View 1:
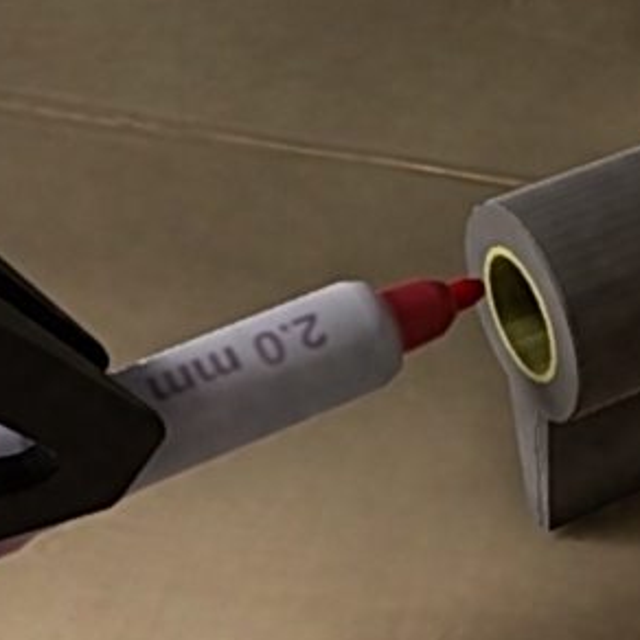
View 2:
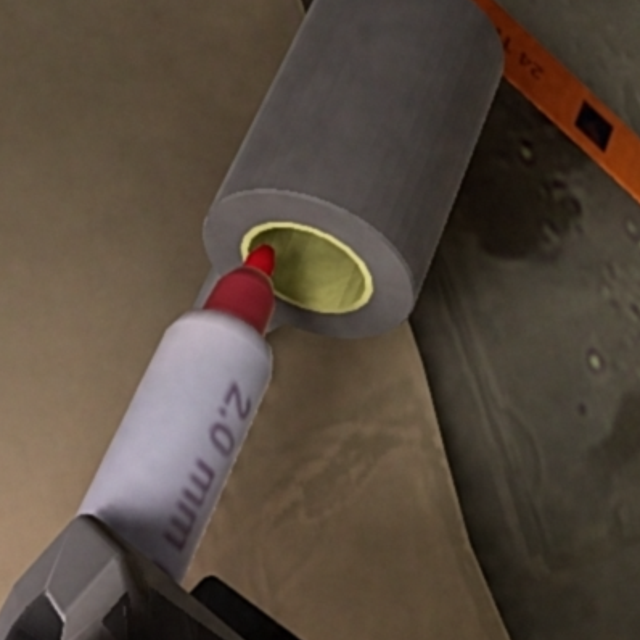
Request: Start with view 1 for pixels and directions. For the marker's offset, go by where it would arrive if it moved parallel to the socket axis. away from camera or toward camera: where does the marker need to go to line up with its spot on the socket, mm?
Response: toward camera, 4.4 mm
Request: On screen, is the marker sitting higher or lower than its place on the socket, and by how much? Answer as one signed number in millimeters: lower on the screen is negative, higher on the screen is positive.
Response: +5.8 mm
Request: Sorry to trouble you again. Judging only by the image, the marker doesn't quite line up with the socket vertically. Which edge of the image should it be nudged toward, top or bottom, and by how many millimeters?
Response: Bottom, 5.8 mm
